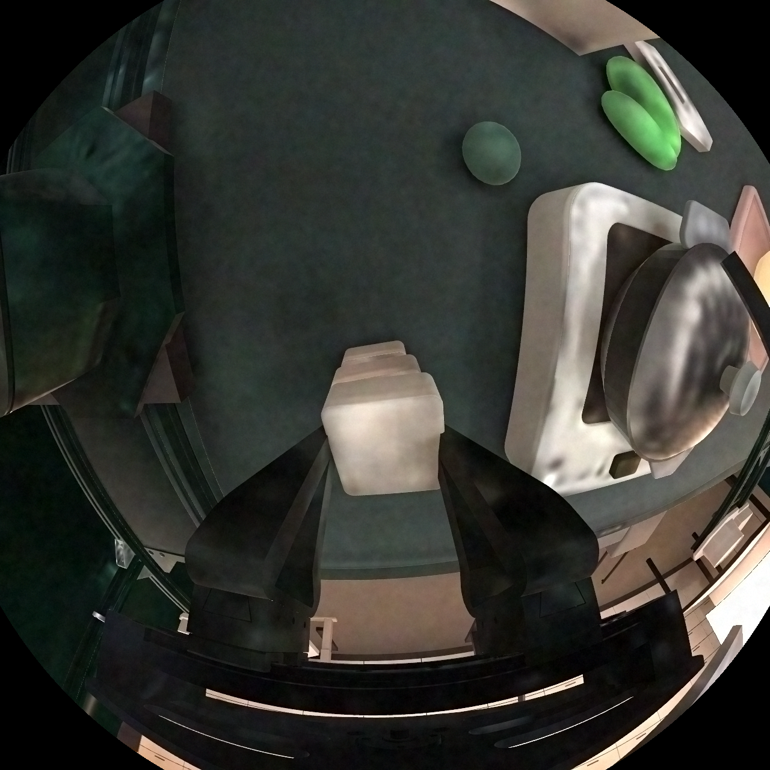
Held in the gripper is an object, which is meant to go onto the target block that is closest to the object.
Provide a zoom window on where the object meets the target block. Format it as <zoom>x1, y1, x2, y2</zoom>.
<zoom>260, 270, 480, 490</zoom>
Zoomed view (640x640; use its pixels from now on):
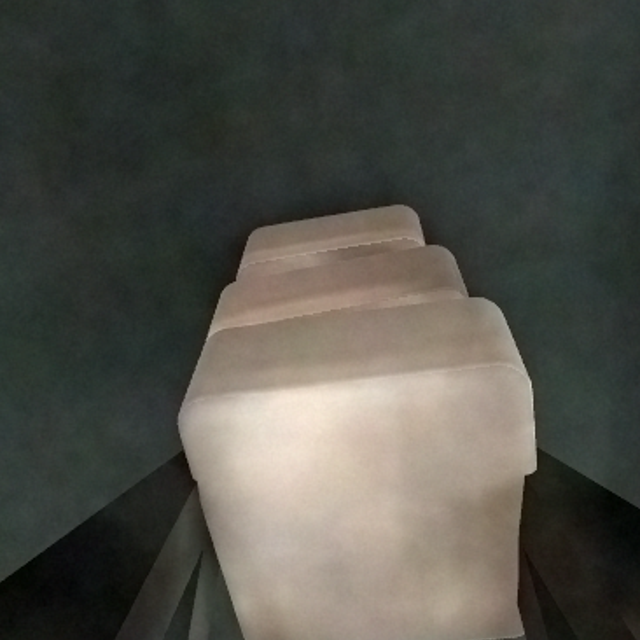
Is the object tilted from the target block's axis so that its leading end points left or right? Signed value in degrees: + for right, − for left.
+1
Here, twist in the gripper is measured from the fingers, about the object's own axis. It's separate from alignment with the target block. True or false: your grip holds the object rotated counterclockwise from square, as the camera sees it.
True
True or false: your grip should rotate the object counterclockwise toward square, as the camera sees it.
False
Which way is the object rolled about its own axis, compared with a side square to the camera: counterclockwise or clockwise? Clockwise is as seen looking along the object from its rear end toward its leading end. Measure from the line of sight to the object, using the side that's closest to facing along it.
Counterclockwise
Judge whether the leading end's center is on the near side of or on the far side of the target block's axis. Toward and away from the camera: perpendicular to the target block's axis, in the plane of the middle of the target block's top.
Near side
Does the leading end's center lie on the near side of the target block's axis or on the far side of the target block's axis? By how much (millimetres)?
5 mm to the near side
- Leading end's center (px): [370, 444]
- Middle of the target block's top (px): [349, 423]
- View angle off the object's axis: 30°
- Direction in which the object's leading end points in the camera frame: [-0.01, -0.39, 0.92]
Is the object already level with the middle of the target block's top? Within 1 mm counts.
No
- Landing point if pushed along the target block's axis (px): [367, 392]
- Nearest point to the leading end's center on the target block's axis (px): [350, 477]
